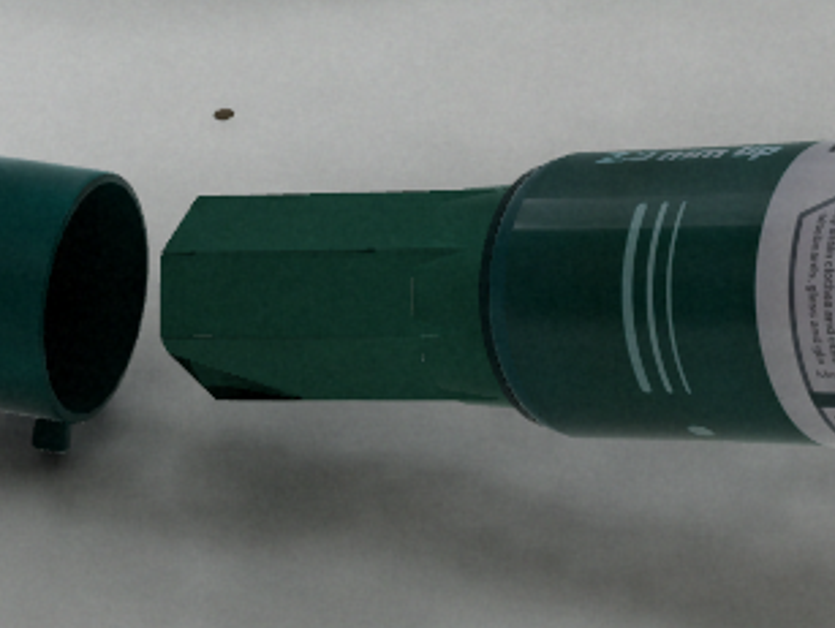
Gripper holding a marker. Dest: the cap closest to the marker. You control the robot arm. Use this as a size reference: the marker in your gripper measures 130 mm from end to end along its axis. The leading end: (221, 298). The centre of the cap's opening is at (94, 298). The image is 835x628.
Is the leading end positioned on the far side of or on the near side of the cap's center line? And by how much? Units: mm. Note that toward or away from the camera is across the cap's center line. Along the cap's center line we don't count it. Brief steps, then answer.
Leading end at (221, 298), cap at (94, 298)
Gap along the axis ≈ 8.4 mm
Pushed straight in, it lands at (116, 281)
Its miss has a component of 19.0 px to the far side
Scale that way ≈ 5.71 px/mm
Offset = 19.0 / 5.71 = 3.3 mm
Answer: far side, 3.3 mm

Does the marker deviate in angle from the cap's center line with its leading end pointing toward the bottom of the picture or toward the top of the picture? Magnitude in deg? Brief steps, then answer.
Leading end at (221, 298)
30 mm back along its center line: (571, 295)
If it were straight, that would be at (610, 364)
The difference has a component of 60.5 px toward the top of the picture
At about 14.41 px/mm, that's 60.5 / 14.41 = 4.2 mm
Its rear end leans asin(4.2 / 30) = 8° that way, so its leading end points toward the bottom of the picture
Answer: down, 8 degrees

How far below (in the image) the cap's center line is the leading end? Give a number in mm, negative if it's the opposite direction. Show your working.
Leading end at (221, 298), cap at (94, 298)
Gap along the axis ≈ 8.4 mm
Pushed straight in, it lands at (116, 281)
Its miss has a component of 20.5 px toward the top of the picture
Scale that way ≈ 13.82 px/mm
Offset = 20.5 / 13.82 = 1.5 mm
Answer: -1.5

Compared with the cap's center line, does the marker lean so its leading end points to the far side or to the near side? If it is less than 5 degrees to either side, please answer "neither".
far side
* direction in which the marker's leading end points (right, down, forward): [-0.77, 0.03, 0.63]
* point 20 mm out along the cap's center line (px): (348, 341)
